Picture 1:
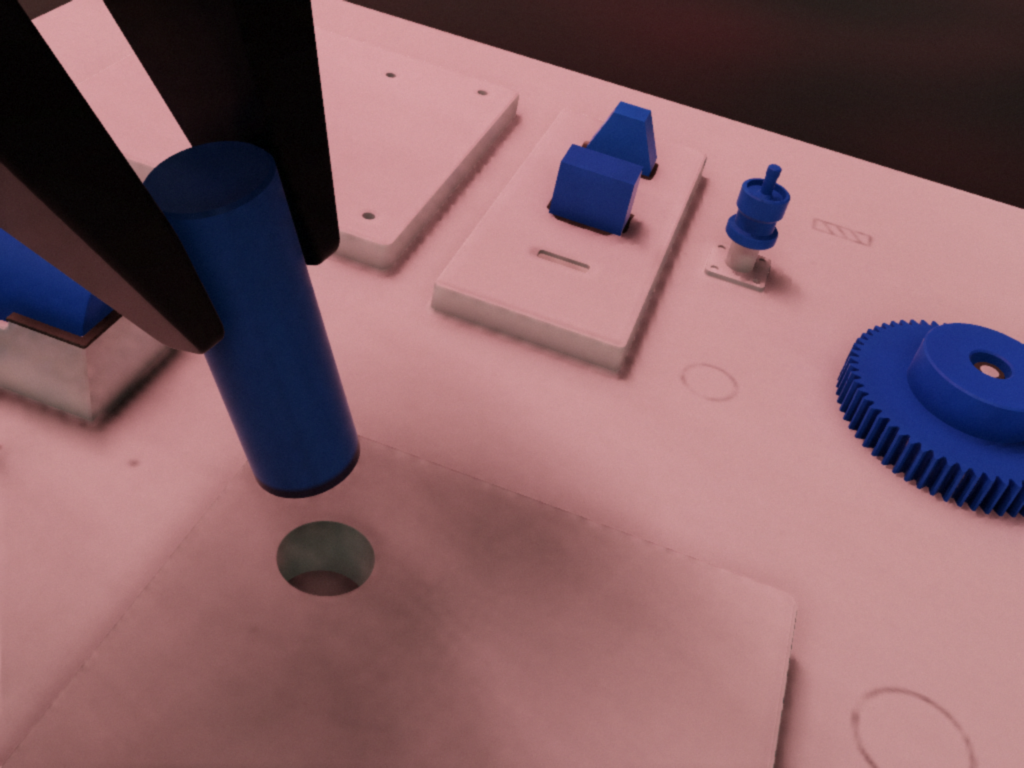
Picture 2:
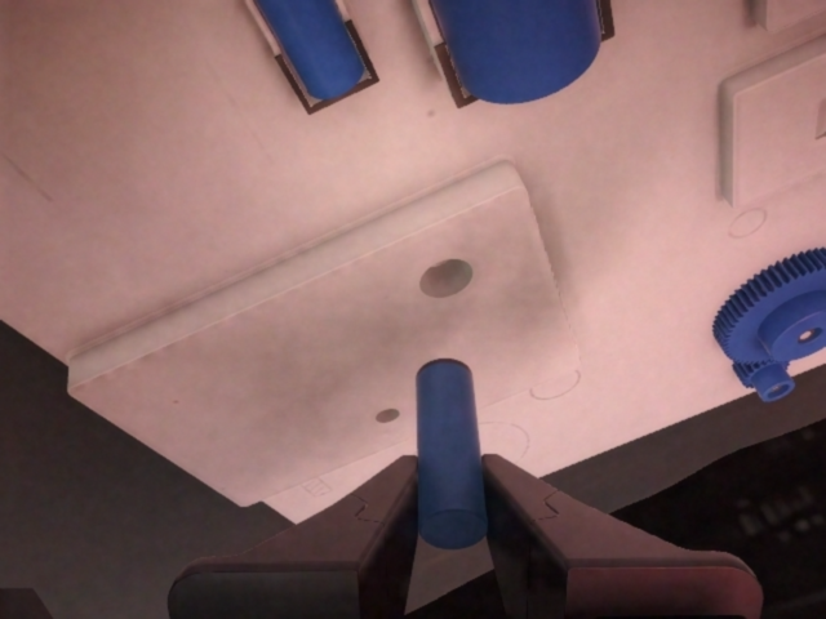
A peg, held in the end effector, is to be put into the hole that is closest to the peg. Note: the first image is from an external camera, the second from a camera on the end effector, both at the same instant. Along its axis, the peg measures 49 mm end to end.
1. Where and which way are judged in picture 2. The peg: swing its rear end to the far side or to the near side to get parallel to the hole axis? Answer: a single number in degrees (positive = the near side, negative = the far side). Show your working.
If it were straight, the peg would be seen about 57° from end-on
It's seen about 45° from end-on
Its rear end leans 57 - 45 = 12° to the near side, so its leading end points to the far side
Final answer: -12
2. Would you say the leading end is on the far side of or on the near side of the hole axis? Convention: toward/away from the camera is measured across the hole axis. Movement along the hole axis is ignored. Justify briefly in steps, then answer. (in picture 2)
Picture 2: leading end at (444, 377), hole at (446, 279)
Picture 1: leading end at (307, 458), hole at (326, 556)
Let g be the gap along the axis, d the offset away from picture 2's camera, and s the offset to the right in picture 2
s ≈ -10.5 mm
In picture 2 it looks 25.4 mm out along the axis: 0.76 g + 0.65 d + 0.02 s = 25.4
In picture 1 it looks 14.1 mm out along the axis: 0.65 g - 0.35 d + 0.68 s = 14.1
Solving: g = 33.1 mm, d = 0.7 mm
Final answer: far side
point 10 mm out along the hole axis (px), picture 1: (330, 518)
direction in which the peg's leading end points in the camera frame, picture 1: [0.10, 0.72, 0.69]
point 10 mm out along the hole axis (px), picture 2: (455, 303)
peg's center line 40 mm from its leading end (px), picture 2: (452, 497)
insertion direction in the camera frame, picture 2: [-0.25, -0.74, 0.63]
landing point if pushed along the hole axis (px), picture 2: (415, 292)
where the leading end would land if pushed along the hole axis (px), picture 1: (296, 599)
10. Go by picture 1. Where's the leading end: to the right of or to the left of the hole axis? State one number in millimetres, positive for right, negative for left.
-4.3
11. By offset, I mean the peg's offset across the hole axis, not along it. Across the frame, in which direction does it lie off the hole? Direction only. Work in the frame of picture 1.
left
